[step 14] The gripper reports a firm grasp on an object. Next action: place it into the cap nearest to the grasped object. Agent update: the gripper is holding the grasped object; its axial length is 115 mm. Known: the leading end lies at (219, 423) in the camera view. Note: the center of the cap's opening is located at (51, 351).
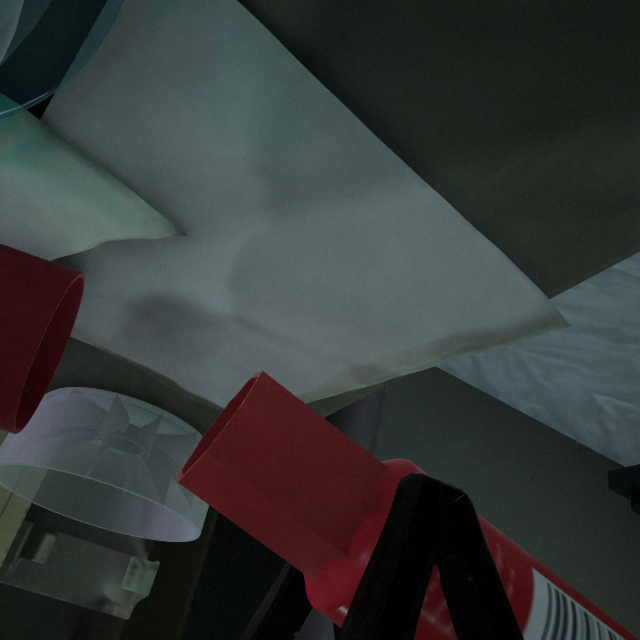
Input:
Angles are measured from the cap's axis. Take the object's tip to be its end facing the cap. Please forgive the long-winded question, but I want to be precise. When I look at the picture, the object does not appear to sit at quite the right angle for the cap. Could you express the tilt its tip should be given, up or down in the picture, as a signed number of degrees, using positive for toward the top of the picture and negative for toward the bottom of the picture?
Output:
-19°

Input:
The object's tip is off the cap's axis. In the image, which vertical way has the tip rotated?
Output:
Up

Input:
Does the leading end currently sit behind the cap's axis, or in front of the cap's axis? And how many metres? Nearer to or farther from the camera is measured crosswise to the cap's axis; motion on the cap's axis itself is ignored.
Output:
0.0057 m in front

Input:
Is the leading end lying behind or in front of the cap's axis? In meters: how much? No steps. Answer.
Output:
0.0057 m in front

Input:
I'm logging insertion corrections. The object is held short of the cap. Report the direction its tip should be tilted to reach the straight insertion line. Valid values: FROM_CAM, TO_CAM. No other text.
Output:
TO_CAM

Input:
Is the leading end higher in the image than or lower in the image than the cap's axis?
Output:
Lower

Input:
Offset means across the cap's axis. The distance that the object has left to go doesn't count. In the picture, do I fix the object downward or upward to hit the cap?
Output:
Fix it upward in the picture.

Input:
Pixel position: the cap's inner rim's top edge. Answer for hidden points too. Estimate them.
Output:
(82, 278)

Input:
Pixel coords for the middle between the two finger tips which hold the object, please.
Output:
(381, 507)

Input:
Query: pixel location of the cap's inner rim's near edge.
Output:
(38, 346)

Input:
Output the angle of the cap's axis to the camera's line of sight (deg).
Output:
82

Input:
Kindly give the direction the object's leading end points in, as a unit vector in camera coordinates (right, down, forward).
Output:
[-0.78, -0.62, -0.12]

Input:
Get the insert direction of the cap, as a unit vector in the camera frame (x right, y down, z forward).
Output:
[-0.91, -0.34, -0.23]

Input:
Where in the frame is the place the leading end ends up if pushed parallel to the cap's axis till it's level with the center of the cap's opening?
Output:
(40, 366)

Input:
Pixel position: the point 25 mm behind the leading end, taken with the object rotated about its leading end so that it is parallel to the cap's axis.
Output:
(330, 459)

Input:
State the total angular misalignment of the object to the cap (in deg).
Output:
19
